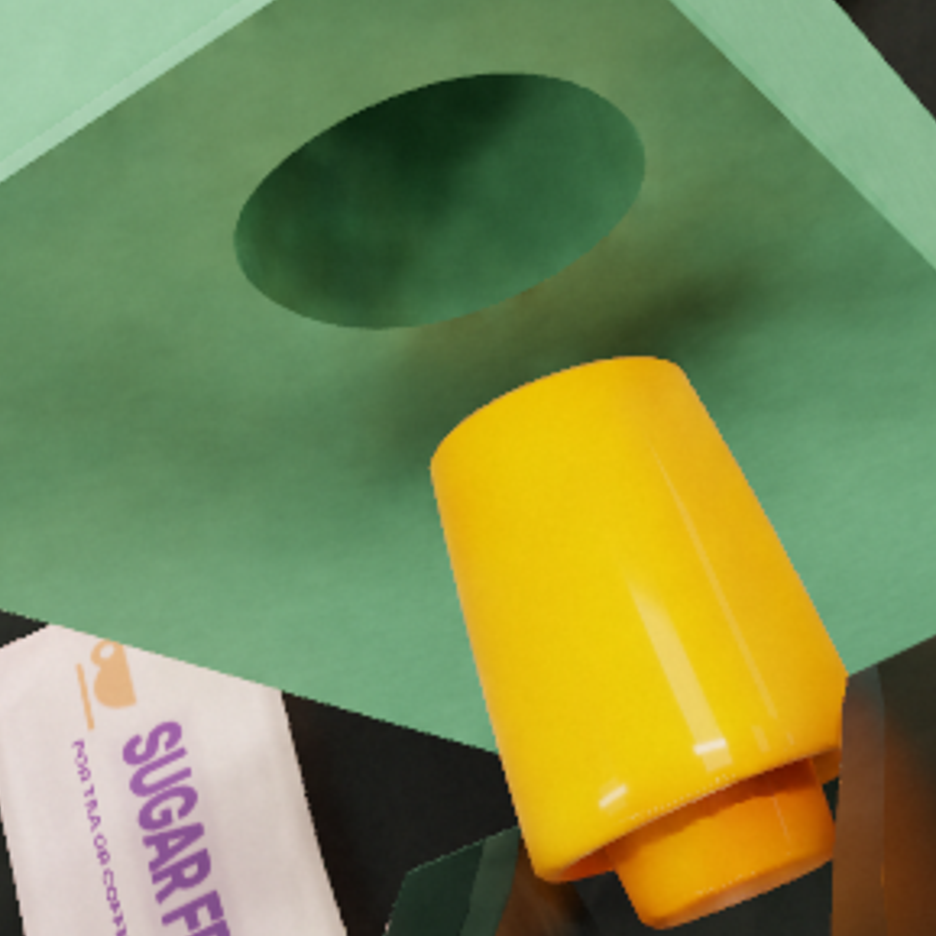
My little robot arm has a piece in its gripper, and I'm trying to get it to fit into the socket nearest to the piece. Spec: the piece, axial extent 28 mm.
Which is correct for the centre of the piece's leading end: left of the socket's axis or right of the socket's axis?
right
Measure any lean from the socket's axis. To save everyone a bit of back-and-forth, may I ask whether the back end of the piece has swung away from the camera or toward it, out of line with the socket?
Away
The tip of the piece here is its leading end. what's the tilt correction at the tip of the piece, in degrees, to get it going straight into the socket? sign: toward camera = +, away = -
-8°
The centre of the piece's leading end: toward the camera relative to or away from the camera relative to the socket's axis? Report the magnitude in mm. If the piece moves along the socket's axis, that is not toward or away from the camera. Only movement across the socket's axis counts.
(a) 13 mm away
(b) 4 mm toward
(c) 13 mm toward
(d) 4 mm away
a
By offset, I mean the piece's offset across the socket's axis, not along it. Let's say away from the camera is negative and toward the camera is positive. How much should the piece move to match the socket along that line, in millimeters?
+13 mm
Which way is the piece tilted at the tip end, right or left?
Left
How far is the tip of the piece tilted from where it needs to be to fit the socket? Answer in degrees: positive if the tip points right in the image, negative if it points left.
-3°
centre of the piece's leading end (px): (556, 418)
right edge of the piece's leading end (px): (684, 369)
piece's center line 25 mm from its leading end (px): (724, 847)
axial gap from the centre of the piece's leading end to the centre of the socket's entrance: 6 mm
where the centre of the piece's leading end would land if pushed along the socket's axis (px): (523, 321)
